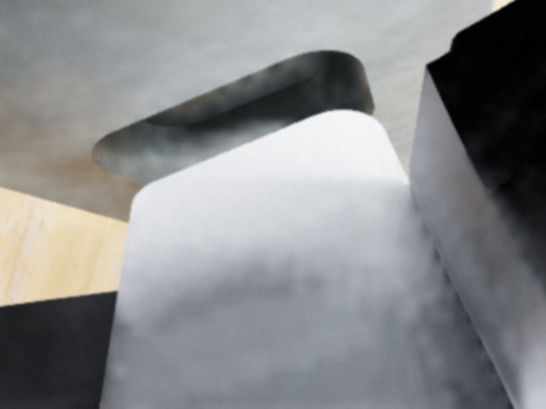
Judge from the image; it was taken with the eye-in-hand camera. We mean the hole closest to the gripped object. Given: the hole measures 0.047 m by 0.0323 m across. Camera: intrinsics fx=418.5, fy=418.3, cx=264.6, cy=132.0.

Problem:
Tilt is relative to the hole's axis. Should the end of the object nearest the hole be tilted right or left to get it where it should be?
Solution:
left
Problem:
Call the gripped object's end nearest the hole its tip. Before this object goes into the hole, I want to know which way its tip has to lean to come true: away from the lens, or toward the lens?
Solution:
Toward the lens
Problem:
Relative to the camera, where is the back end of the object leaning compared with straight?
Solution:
Toward the camera
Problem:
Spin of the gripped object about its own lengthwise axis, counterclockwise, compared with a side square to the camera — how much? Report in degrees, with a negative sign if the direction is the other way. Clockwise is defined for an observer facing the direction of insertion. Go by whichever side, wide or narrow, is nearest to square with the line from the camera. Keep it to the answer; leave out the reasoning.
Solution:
20
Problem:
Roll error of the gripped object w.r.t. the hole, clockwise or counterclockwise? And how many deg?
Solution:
1° counterclockwise
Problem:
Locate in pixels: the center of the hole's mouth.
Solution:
(240, 137)
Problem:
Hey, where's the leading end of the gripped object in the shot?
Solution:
(269, 200)
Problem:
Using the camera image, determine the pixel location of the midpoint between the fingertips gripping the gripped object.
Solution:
(273, 273)
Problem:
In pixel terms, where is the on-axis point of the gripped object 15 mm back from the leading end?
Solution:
(281, 287)
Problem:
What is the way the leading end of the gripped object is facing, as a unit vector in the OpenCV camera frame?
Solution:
[-0.10, -0.68, 0.73]
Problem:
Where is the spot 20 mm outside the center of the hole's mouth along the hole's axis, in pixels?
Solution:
(266, 249)
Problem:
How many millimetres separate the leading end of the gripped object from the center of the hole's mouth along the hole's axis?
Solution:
12.4 mm
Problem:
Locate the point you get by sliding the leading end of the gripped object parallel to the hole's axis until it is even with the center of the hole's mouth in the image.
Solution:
(253, 134)
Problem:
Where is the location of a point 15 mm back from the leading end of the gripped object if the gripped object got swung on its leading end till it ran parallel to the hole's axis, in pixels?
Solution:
(292, 295)
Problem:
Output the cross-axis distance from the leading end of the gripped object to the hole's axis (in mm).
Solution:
2.3
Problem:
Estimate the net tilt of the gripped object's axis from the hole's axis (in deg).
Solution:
20
